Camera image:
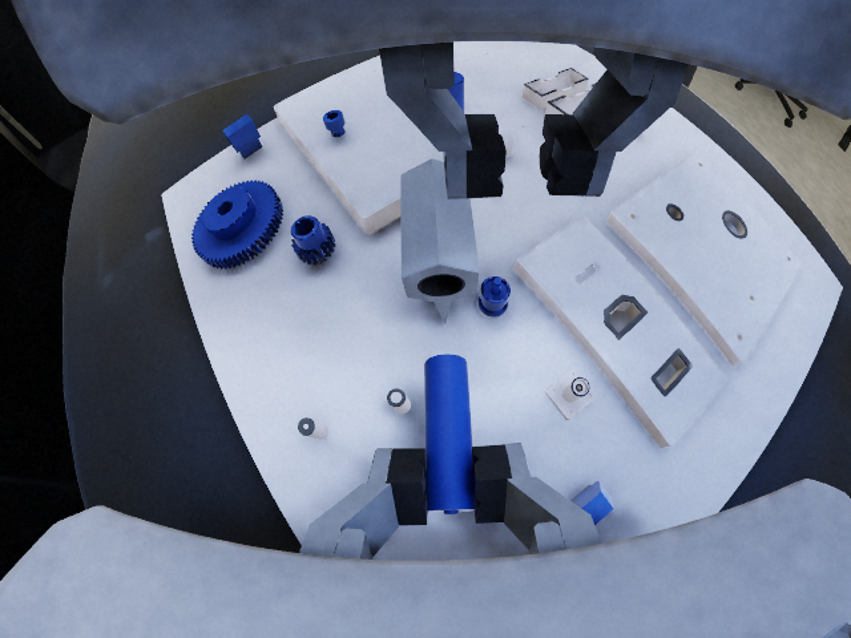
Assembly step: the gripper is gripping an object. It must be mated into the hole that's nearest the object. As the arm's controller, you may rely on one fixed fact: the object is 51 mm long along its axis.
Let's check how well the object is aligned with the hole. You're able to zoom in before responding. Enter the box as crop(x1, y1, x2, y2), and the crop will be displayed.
crop(160, 170, 540, 550)
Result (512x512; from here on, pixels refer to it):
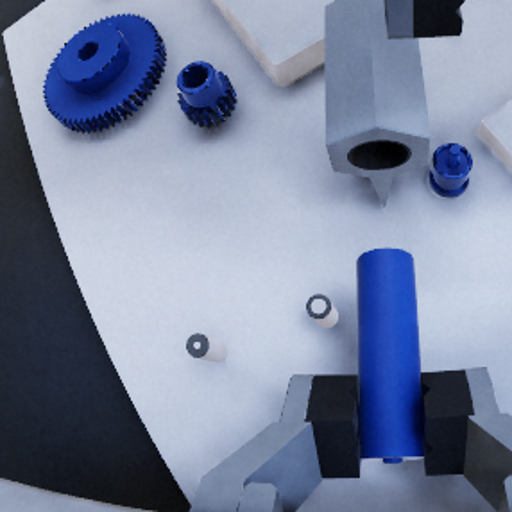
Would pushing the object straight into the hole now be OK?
Not yet. Tilt the object's tail end 10 deg away from the camera, pivoting on its leading end. Shift the object 2.1 mm away from the camera. Then slide it straight in.
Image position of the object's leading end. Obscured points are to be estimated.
(385,258)
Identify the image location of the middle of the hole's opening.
(379,156)
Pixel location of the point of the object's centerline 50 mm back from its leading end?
(391,460)
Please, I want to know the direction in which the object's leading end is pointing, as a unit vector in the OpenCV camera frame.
[-0.01, -0.85, 0.53]
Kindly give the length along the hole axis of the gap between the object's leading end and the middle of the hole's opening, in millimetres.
30.3 mm
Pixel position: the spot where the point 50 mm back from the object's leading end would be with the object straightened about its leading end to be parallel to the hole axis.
(395,459)
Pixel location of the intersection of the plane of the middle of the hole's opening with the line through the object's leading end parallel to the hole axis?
(378,152)
